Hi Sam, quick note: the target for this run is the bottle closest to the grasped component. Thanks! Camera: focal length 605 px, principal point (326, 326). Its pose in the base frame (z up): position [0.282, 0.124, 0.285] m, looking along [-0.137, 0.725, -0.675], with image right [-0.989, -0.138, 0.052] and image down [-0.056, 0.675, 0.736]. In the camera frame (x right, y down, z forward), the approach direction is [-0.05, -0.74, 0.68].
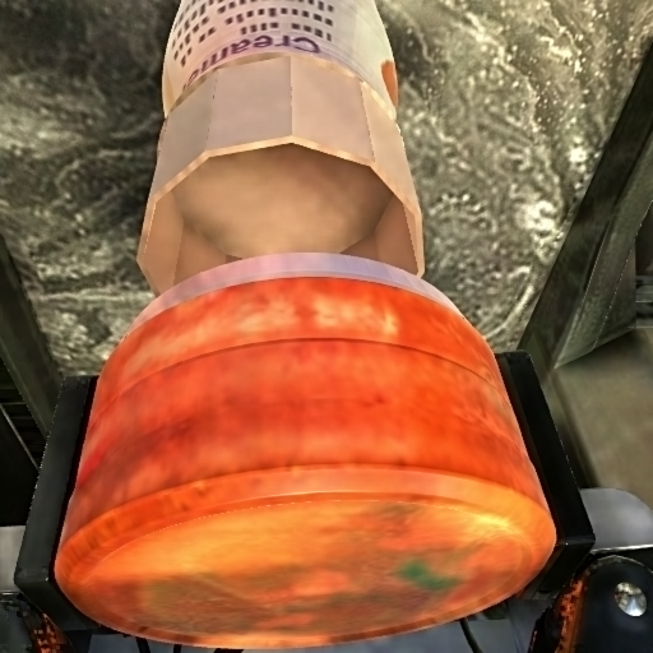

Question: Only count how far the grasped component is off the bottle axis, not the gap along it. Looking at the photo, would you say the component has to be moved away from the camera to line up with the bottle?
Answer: Yes
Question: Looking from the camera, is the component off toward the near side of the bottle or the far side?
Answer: Near side
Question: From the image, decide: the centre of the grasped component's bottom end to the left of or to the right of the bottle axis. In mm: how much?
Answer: 2.9 mm right
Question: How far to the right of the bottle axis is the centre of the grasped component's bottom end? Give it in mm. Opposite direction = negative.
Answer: 2.9
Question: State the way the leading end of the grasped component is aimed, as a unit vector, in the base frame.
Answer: [0.03, -0.05, -1.00]
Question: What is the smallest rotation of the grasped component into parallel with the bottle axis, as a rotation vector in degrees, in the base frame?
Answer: [3, 2, 0]
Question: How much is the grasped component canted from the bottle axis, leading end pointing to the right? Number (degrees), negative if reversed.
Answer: -1
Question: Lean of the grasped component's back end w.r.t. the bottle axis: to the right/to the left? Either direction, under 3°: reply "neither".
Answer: neither
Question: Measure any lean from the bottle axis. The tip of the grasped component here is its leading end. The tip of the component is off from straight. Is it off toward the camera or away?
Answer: toward
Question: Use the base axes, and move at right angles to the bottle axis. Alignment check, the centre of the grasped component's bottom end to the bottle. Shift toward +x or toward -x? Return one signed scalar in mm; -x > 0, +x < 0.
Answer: -2.8
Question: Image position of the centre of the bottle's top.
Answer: (283, 265)
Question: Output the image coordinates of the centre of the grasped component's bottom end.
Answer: (299, 380)
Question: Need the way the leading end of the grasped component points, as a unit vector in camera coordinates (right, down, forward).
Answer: [-0.07, -0.77, 0.64]
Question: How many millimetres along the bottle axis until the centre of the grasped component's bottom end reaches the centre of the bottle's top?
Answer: 33.2 mm
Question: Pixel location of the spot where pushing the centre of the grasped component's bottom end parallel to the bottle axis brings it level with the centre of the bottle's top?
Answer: (296, 263)
